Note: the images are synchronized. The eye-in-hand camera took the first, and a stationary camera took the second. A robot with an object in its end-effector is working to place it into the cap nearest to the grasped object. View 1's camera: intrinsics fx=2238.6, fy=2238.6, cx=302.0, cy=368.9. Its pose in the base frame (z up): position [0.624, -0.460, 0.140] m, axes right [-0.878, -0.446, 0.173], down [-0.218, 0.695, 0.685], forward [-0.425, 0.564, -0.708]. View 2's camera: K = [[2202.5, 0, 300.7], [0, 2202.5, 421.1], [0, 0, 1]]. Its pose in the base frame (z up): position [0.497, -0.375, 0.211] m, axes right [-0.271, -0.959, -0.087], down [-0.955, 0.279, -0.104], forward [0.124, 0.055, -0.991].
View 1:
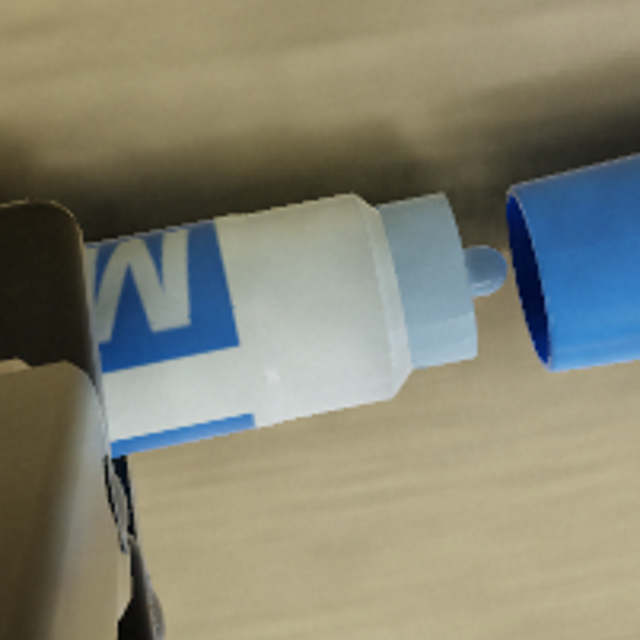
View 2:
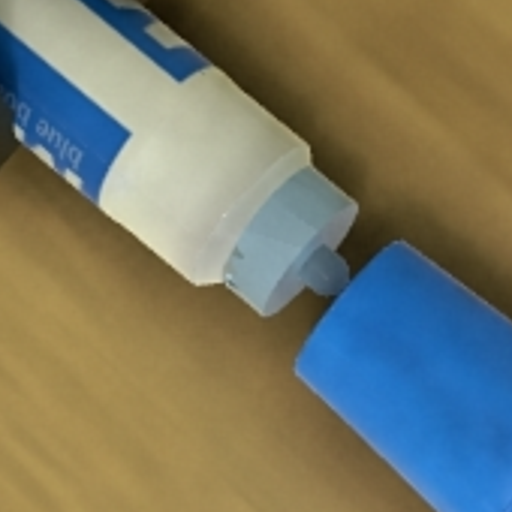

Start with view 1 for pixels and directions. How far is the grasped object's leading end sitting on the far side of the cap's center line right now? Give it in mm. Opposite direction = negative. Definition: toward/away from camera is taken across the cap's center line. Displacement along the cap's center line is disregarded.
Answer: 0.0
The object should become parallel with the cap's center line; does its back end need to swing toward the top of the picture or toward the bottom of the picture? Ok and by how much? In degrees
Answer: 0°
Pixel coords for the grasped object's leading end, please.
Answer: (506, 265)
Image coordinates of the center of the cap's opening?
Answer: (528, 279)
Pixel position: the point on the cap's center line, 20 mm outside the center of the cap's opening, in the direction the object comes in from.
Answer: (288, 329)
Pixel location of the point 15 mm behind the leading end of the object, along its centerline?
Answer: (326, 301)
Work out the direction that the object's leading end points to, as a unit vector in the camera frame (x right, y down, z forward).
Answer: [0.98, -0.20, 0.04]
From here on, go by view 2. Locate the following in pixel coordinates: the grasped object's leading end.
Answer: (344, 288)
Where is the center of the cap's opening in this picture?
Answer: (347, 306)
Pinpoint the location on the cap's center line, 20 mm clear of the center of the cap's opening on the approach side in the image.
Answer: (186, 171)
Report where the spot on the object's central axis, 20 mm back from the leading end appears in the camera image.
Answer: (184, 154)
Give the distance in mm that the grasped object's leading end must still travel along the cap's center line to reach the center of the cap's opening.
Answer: 1.5 mm
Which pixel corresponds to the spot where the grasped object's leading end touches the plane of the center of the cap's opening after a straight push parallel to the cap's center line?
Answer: (356, 298)
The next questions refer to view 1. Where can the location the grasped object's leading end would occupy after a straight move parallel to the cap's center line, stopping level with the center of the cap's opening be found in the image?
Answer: (524, 261)
